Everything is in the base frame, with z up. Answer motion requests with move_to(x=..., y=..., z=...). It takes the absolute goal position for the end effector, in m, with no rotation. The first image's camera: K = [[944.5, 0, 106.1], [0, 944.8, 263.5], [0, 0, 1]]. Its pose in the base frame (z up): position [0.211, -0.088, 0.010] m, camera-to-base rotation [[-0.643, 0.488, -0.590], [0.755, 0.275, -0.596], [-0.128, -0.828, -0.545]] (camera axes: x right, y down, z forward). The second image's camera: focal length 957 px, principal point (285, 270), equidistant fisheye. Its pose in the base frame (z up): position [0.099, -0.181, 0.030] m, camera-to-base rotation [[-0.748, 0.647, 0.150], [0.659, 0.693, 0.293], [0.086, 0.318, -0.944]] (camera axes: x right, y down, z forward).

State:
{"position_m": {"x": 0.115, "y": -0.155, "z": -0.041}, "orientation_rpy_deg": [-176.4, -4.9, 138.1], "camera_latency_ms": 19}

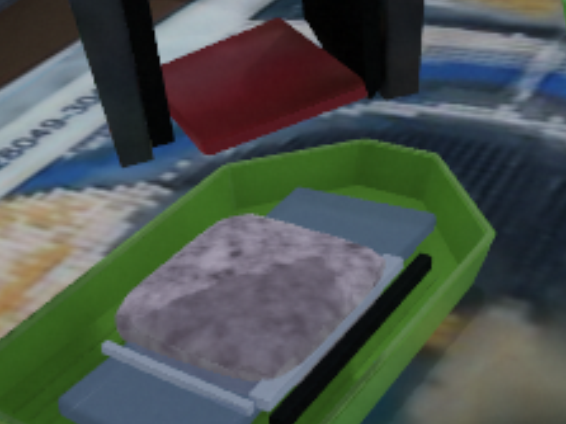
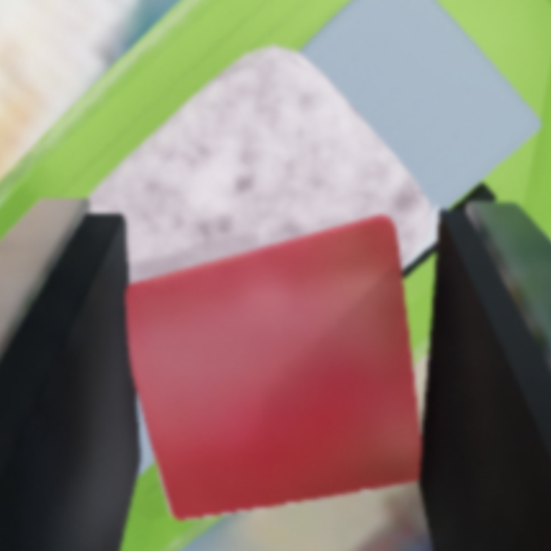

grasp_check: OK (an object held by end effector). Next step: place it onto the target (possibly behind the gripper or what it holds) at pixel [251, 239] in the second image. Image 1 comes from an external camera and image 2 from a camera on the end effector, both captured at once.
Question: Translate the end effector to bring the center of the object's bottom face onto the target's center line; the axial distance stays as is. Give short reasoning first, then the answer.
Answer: Now at {"x": 0.115, "y": -0.155, "z": -0.041}
Move by {"x": -0.001, "y": -0.002, "z": 0.000}
x: 0.115 - 0.001 = 0.114
y: -0.155 - 0.002 = -0.157
z: -0.041 + 0.000 = -0.041
Final answer: move_to(x=0.114, y=-0.157, z=-0.041)
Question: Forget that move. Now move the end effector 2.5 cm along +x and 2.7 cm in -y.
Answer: move_to(x=0.140, y=-0.182, z=-0.041)
